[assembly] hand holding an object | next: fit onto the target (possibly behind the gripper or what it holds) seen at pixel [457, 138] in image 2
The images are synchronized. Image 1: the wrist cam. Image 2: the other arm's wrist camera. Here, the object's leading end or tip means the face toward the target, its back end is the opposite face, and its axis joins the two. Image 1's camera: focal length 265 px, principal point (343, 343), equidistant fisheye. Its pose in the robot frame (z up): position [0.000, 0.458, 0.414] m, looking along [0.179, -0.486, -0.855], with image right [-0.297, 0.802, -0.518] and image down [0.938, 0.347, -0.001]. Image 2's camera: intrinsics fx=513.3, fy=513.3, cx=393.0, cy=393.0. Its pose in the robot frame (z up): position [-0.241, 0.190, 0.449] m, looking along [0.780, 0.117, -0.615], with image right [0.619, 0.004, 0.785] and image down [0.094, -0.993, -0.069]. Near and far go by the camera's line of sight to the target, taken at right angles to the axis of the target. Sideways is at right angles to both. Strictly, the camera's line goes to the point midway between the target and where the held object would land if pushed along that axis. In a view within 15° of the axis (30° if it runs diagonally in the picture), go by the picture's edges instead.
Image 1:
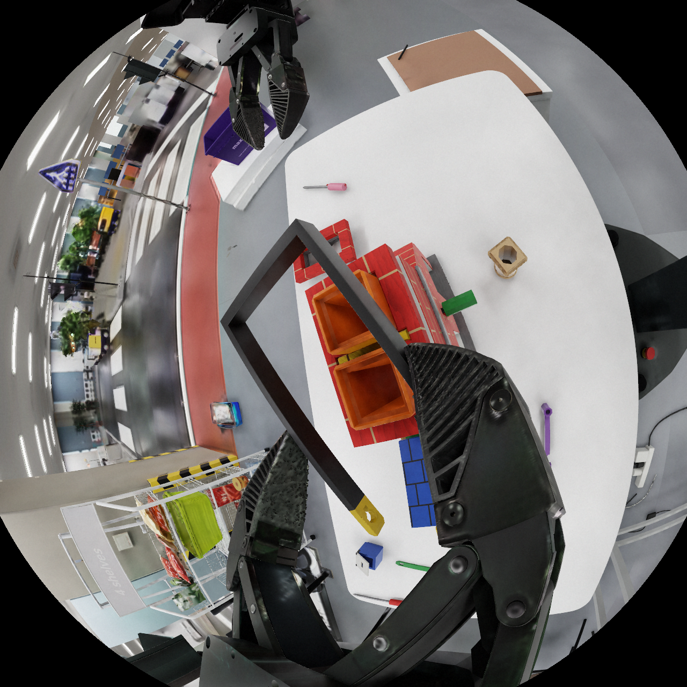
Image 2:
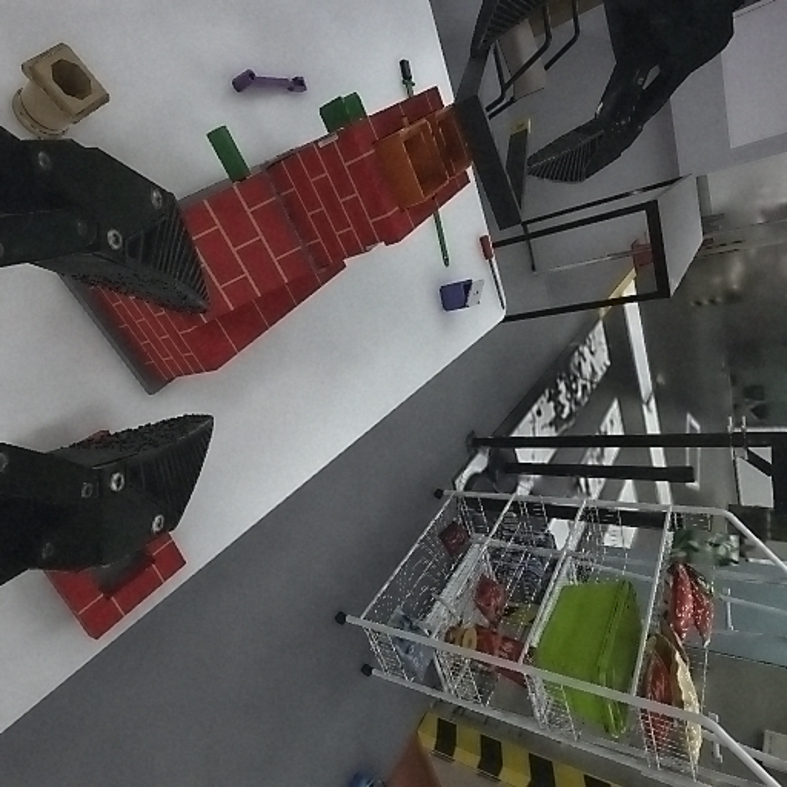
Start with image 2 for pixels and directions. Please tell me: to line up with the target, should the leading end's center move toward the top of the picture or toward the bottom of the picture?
Down

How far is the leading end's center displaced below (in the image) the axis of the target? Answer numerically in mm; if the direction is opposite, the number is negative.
-2.6

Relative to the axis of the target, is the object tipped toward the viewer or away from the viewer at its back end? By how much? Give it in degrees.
11° away

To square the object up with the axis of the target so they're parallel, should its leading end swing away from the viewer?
Yes

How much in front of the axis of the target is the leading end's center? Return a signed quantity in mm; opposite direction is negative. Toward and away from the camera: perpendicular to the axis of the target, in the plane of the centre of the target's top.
0.8

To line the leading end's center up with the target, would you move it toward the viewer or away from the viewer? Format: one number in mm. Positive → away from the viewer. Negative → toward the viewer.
0.8

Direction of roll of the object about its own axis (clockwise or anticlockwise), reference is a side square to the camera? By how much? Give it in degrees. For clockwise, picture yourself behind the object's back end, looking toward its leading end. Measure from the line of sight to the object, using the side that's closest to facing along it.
17° anticlockwise

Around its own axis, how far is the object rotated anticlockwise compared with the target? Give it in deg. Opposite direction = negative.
13

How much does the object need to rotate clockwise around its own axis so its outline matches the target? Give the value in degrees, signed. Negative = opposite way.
13
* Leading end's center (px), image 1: (352, 396)
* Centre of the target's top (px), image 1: (370, 390)
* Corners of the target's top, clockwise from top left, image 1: (330, 367), (391, 342), (415, 416), (351, 432)
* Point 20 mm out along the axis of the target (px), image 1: (353, 396)
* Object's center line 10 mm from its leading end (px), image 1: (342, 404)
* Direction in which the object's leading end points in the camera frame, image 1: [0.46, -0.19, 0.87]
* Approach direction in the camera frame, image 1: [0.52, 0.00, 0.86]
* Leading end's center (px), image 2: (489, 119)
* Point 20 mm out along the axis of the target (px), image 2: (483, 127)
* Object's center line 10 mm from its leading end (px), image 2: (503, 113)
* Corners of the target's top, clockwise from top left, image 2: (433, 113), (458, 99), (478, 160), (456, 178)
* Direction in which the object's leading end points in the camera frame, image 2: [-0.87, 0.17, 0.47]
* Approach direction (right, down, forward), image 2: [-0.79, 0.07, 0.62]
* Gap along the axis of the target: 25.7 mm
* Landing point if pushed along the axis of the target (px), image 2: (455, 134)
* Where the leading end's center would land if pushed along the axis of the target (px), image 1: (374, 388)

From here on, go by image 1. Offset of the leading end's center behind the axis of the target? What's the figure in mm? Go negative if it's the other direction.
-2.6

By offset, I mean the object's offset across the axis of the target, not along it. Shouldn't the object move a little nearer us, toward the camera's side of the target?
No
